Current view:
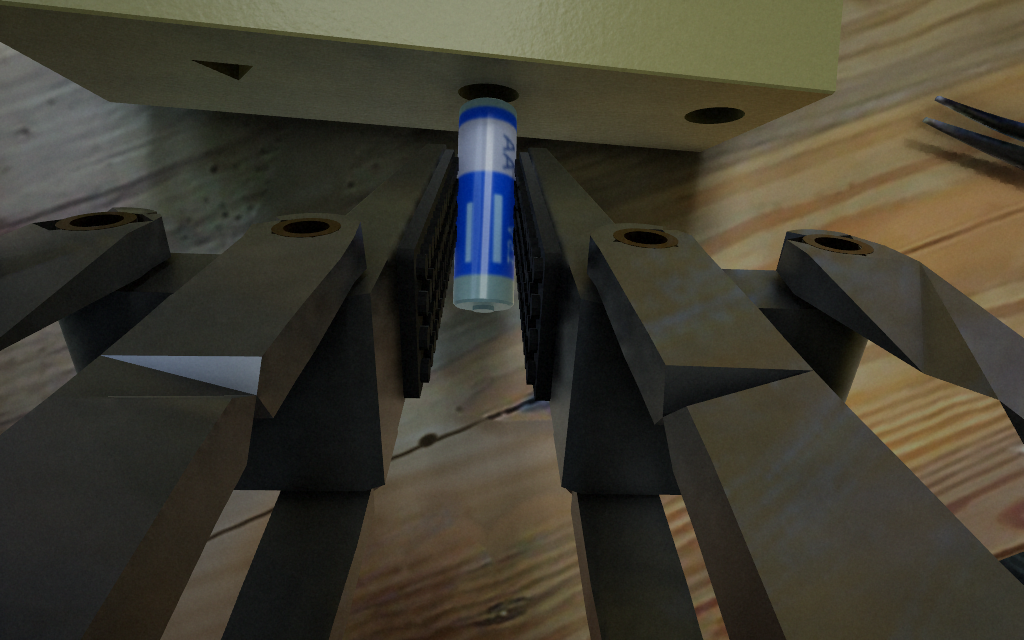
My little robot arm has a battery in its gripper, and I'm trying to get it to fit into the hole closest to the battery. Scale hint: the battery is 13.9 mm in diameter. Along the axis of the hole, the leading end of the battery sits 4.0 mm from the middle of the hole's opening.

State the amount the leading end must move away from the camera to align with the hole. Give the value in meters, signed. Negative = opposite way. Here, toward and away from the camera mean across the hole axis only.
-0.0004

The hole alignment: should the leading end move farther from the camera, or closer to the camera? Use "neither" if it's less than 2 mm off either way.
neither

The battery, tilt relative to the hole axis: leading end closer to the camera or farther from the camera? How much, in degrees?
farther, 13°

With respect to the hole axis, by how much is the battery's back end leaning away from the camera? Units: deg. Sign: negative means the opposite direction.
-13

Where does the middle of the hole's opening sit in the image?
(488, 94)

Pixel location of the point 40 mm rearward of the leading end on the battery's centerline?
(484, 272)

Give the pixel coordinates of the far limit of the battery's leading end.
(487, 126)

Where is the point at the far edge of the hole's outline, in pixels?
(488, 103)

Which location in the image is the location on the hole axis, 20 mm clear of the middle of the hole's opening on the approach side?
(485, 178)

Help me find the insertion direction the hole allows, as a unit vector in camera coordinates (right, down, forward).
[0.04, -1.00, -0.08]

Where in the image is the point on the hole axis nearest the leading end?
(488, 111)

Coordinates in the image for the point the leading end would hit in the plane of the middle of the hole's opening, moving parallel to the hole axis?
(488, 94)

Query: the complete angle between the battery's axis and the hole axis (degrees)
13°
